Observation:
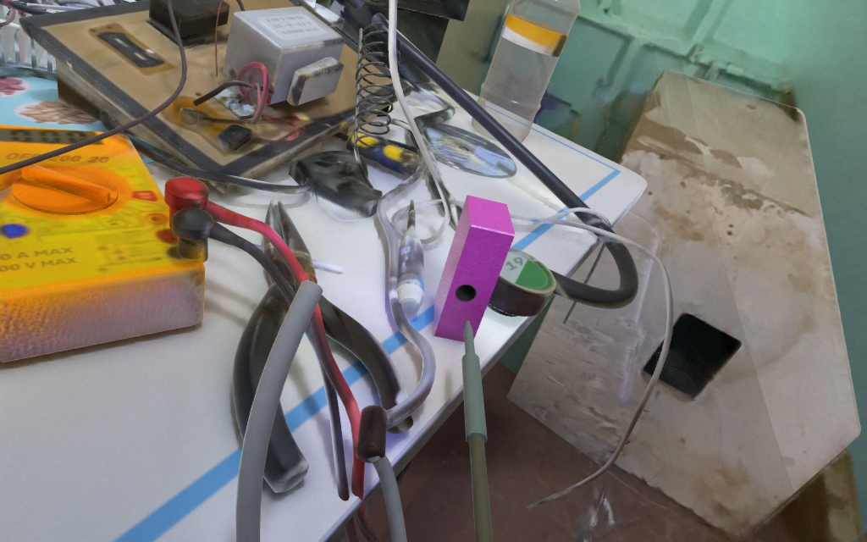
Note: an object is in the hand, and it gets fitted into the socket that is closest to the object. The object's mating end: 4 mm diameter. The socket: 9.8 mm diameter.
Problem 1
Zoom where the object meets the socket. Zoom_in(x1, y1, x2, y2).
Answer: zoom_in(390, 280, 500, 390)
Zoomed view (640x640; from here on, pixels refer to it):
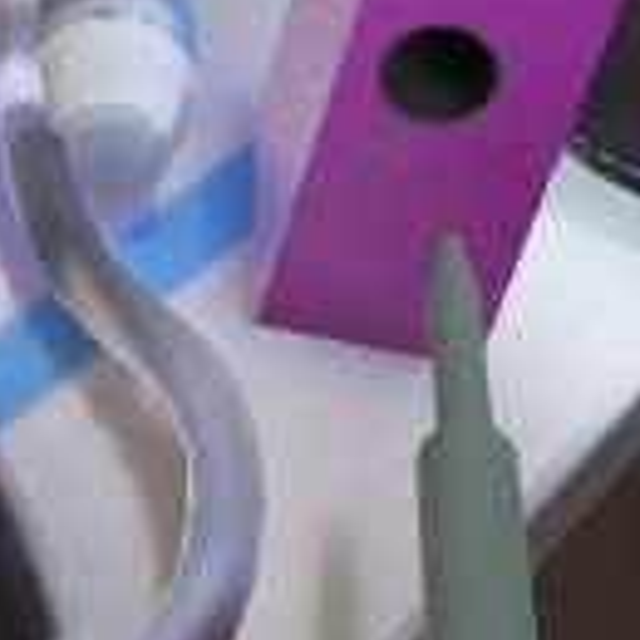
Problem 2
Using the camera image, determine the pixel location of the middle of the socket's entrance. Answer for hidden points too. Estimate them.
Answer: (438, 75)
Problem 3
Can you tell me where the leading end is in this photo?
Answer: (450, 238)
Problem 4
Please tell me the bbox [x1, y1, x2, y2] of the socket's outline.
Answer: [382, 29, 495, 120]
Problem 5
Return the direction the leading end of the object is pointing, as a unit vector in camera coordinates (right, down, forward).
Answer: [0.02, -0.50, 0.87]
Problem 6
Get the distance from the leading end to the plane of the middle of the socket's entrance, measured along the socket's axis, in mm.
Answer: 22.2
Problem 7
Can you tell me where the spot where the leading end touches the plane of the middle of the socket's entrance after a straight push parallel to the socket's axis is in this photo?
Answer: (436, 75)
